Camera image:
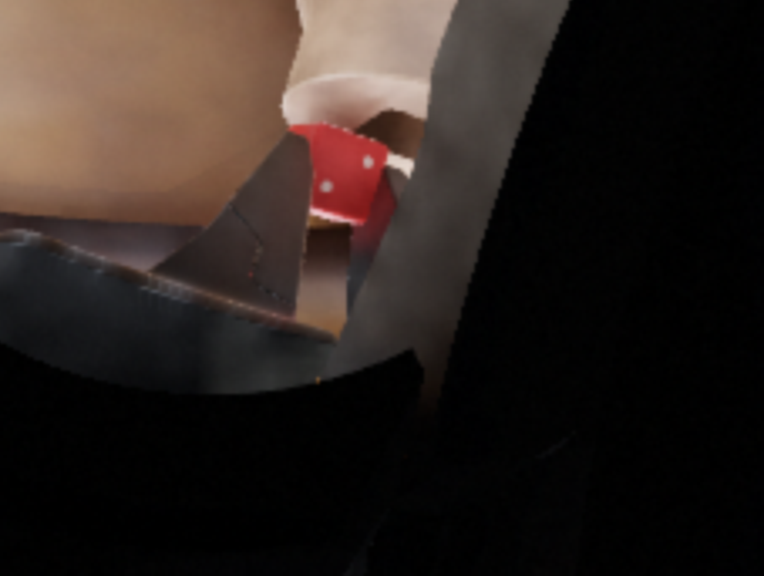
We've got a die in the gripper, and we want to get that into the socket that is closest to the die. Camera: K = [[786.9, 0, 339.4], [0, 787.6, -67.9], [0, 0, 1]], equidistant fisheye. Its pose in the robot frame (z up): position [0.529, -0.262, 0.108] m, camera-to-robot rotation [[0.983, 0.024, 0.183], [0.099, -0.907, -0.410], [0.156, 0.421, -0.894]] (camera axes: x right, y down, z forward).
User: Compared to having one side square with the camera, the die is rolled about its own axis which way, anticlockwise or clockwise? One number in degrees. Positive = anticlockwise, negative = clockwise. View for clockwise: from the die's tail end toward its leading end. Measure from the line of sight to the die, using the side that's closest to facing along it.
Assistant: -25.5

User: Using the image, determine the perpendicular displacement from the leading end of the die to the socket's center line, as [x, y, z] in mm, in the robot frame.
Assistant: [12.0, -0.4, 4.4]

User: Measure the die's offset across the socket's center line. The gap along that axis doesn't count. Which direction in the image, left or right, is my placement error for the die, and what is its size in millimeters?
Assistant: Left, 12.8 mm

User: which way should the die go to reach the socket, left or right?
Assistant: right

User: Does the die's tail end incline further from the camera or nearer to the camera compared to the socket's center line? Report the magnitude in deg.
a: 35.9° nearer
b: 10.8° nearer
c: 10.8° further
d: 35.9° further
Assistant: c

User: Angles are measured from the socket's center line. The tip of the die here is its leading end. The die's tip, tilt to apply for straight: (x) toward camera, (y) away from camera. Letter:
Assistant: y

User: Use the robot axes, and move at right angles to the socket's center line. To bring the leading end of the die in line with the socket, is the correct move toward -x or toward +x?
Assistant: +x

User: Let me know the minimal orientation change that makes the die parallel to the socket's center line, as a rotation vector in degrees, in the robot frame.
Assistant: [-10, 3, -2]

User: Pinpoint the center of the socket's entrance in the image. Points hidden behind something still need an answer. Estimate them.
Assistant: (415, 140)

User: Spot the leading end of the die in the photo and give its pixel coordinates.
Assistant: (339, 133)

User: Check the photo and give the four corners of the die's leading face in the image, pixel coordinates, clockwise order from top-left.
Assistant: (287, 121), (322, 119), (394, 146), (354, 146)

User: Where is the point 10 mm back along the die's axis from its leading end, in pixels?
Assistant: (323, 189)

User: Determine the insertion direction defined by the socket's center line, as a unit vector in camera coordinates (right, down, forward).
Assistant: [0.23, -0.79, 0.57]

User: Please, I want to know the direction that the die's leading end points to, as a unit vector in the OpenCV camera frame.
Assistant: [0.27, -0.88, 0.40]

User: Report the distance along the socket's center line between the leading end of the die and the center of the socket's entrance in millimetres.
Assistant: 1.7 mm

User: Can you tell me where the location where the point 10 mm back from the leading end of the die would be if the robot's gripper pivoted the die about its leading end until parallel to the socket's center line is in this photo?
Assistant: (325, 188)

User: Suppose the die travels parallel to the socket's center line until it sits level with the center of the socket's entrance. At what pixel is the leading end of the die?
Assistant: (342, 124)

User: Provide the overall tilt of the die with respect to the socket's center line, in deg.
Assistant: 11.1
